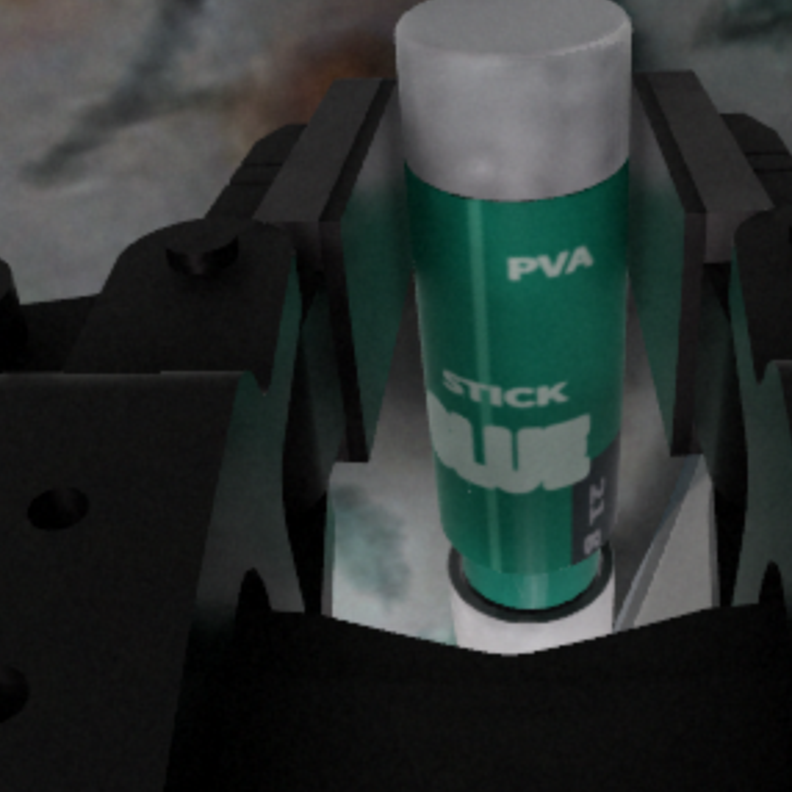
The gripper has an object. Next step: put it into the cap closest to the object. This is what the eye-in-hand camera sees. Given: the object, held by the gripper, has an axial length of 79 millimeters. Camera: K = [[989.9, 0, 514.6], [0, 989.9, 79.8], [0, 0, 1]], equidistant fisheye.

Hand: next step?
Shift the object 0.0019 m away from the camera. Then guide it straight in.
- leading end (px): [530, 557]
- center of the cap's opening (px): [530, 559]
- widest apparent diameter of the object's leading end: 137 px
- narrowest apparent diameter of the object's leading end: 100 px
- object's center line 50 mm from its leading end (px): [521, 265]
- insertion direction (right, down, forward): [0.04, 0.93, 0.36]
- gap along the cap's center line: 0.0026 m
